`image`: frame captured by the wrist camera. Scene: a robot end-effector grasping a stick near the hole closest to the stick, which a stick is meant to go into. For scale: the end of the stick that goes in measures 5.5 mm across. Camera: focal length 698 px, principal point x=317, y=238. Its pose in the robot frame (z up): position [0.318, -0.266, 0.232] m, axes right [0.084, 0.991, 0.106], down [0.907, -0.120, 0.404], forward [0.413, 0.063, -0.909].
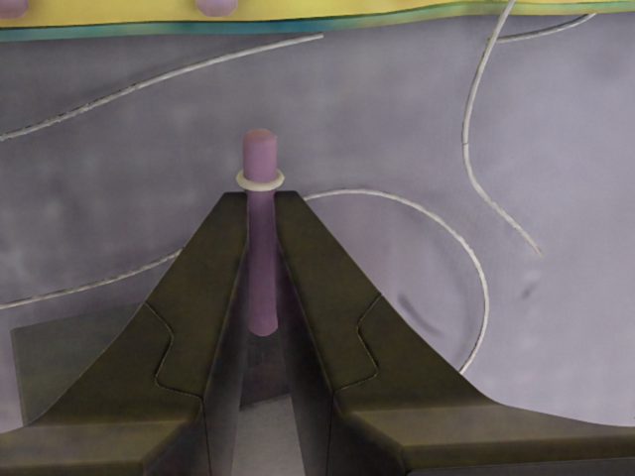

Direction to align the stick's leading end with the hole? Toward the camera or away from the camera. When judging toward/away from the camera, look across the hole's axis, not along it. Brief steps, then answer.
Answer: Leading end at x=263, y=329, hole at x=242, y=356
Gap along the axis ≈ 4.4 mm
Pushed straight in, it lands at x=263, y=348
Its miss has a component of 6.4 px away from the camera
Scale that way ≈ 2.89 px/mm
Offset = 6.4 / 2.89 = 2.2 mm
=> Toward
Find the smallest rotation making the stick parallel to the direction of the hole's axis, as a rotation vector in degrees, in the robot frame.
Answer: [-1, -7, 1]
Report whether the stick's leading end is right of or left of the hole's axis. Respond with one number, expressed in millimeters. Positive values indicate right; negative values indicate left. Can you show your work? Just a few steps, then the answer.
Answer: Leading end at x=263, y=329, hole at x=242, y=356
Gap along the axis ≈ 4.4 mm
Pushed straight in, it lands at x=263, y=348
Its miss has a component of 22.0 px right
Scale that way ≈ 5.25 px/mm
Offset = 22.0 / 5.25 = 4.2 mm
=> 4.2
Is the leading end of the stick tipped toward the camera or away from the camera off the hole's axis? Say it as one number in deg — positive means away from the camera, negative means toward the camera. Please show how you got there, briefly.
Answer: Leading end at x=263, y=329
30 mm back along its center line: x=260, y=188
If it were straight, that would be at x=257, y=180
The difference has a component of 7.1 px toward the camera
At about 1.97 px/mm, that's 7.1 / 1.97 = 3.6 mm
Its rear end leans asin(3.6 / 30) = 7° that way, so its leading end points away from the camera
=> 7
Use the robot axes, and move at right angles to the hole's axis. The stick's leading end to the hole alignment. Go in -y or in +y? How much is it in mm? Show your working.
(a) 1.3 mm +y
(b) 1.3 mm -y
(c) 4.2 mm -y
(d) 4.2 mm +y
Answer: Move right ≈ -4.2 mm, along [0.08, 1.00, 0.00]
Move away from the camera ≈ -2.2 mm, along [0.00, 0.00, -1.00]
y: -4.2 × 1.0 + -2.2 × 0.0 = -4.2 mm
=> c
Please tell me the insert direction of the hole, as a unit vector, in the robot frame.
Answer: [1.00, -0.08, 0.00]
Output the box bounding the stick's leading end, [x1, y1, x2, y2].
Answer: [248, 320, 277, 338]
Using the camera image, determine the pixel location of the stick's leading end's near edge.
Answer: x=263, y=338
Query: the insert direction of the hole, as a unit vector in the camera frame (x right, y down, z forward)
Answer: [0.00, 0.91, 0.41]
